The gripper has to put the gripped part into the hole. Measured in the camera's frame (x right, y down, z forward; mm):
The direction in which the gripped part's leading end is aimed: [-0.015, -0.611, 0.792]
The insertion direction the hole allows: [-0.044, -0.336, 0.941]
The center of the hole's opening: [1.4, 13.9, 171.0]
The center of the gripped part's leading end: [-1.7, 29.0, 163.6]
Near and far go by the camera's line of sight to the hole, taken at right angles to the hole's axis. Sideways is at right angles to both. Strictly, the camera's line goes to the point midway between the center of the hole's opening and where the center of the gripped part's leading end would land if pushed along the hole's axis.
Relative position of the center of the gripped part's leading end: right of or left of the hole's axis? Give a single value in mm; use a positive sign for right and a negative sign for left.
-4.7

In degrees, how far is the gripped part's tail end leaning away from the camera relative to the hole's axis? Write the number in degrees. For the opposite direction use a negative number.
17.8

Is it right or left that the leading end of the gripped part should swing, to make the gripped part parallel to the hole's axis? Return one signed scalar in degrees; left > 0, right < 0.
3.0

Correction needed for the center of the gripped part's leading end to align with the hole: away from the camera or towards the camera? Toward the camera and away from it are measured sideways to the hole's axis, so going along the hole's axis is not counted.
towards
